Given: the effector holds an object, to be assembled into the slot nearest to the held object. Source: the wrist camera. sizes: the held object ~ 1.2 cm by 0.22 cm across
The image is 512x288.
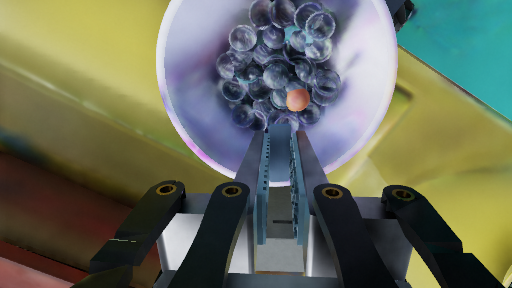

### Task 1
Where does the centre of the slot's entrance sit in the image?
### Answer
(282, 221)
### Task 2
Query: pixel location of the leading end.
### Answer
(279, 181)
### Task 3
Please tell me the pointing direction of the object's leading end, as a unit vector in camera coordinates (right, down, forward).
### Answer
[0.02, 0.91, 0.42]
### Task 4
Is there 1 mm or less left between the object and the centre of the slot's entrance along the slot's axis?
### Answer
No
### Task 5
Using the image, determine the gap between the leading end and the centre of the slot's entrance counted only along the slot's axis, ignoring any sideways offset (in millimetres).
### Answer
34.5 mm
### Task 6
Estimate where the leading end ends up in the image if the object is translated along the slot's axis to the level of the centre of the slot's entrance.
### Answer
(277, 229)
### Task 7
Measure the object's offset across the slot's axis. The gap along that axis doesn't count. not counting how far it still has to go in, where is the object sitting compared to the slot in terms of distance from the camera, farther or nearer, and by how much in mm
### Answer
nearer, 7.1 mm
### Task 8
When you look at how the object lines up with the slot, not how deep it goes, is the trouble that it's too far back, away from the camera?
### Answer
No
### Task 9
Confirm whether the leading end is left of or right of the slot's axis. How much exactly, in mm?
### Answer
Left, 3.2 mm
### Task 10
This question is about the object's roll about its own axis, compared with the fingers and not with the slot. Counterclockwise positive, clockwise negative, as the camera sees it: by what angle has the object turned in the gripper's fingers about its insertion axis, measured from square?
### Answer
8.3°
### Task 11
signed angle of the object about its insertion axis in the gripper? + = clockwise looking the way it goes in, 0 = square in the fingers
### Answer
-8.3°
